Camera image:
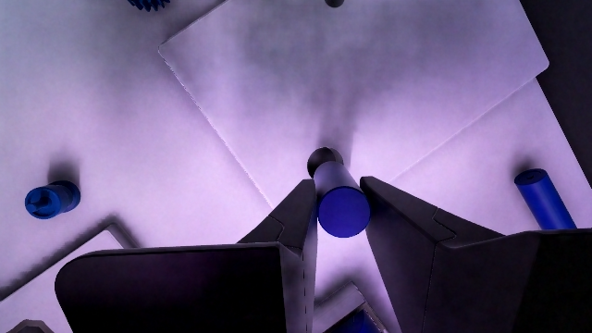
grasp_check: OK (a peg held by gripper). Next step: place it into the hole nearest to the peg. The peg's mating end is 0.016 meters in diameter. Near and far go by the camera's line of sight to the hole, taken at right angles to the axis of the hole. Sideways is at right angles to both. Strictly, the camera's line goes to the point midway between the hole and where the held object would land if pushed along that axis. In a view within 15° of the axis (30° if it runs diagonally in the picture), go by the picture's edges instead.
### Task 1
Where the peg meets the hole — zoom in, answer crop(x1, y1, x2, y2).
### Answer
crop(280, 100, 410, 230)
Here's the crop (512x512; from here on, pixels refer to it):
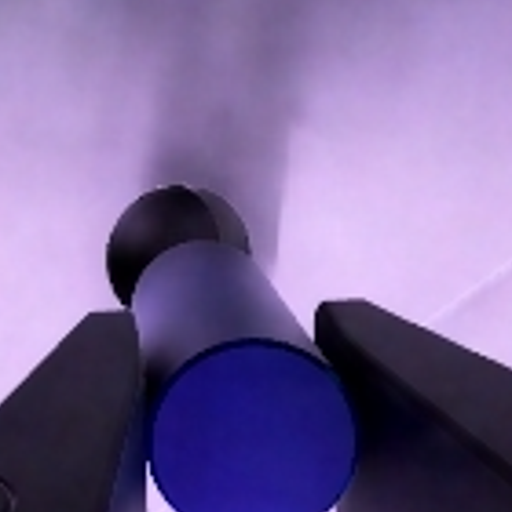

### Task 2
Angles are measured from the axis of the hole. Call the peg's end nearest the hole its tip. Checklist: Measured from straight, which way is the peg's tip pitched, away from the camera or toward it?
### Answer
The tip is pitched 7.2° away from the camera.

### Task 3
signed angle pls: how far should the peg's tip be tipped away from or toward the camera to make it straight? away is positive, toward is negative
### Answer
-7.2°

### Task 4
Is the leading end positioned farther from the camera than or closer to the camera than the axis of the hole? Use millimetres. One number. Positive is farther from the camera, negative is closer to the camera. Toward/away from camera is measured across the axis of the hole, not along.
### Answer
+4.3

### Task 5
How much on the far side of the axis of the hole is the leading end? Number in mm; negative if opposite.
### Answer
+4.3

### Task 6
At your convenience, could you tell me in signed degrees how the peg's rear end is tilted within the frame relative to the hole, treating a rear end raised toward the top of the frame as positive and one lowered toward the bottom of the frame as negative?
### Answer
-7.1°

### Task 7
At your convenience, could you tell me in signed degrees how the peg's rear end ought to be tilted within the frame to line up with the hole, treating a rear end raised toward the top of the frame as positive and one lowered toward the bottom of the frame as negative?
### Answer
+7.1°

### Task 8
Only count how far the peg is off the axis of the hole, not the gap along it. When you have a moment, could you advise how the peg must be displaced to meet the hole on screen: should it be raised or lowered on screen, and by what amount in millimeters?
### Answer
Raised, 3.8 mm

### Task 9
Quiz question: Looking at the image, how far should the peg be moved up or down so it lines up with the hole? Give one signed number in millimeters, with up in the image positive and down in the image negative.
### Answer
+3.8 mm
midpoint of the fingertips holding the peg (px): (209, 362)
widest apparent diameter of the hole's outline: 146 px
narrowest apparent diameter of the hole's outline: 140 px
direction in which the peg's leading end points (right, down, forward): [0.03, -0.16, 0.99]
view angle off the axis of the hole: 14.8°
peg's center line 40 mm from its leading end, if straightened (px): (323, 383)
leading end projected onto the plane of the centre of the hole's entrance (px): (194, 304)
